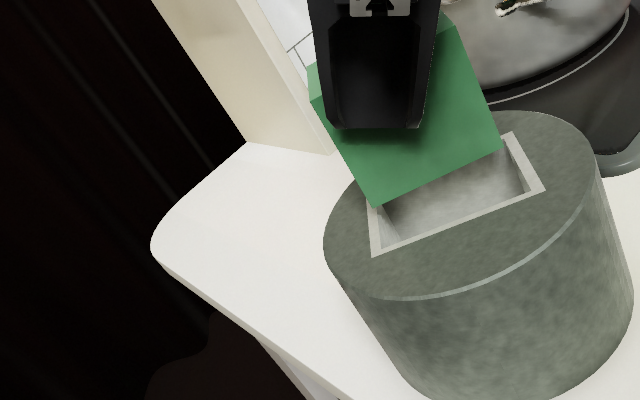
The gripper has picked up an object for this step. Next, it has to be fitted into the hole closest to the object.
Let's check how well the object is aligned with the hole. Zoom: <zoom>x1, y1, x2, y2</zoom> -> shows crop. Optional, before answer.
<zoom>300, 50, 570, 320</zoom>
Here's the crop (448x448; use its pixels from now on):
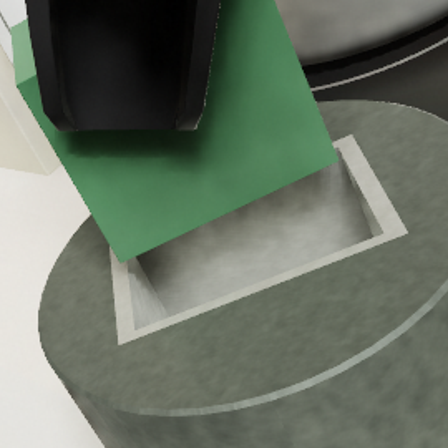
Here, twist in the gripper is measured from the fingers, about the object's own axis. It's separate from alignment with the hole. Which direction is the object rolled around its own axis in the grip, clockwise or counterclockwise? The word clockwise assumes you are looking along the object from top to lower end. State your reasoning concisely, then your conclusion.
Across its lower end, its midline runs from (110, 224) to (314, 126)
Square in the fingers, that would run from (110, 217) to (318, 133)
So it's rolled about 7° counterclockwise
Final answer: Counterclockwise
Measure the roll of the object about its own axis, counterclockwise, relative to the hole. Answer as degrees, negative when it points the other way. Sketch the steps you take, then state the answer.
Across its lower end, its midline runs from (110, 224) to (314, 126)
Matched to the hole, that would run from (110, 220) to (317, 130)
So it's rolled about 4° counterclockwise
Final answer: 4
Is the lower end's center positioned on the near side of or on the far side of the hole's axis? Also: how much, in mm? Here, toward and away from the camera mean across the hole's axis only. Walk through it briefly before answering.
Lower end at (210, 177), hole at (240, 235)
Gap along the axis ≈ 4.3 mm
Pushed straight in, it lands at (219, 195)
Its miss has a component of 44.4 px to the far side
Scale that way ≈ 3.2 px/mm
Offset = 44.4 / 3.2 = 13.9 mm
Final answer: Far side, 13.9 mm
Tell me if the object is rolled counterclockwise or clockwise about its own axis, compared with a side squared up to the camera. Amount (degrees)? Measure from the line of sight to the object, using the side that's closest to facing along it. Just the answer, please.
Clockwise, 1°
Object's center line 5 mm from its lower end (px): (199, 154)
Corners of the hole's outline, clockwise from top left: (123, 236), (338, 146), (384, 233), (134, 330)
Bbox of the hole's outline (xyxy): [123, 146, 384, 330]
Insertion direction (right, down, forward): [0.47, 0.74, 0.48]
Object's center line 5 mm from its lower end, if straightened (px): (199, 154)
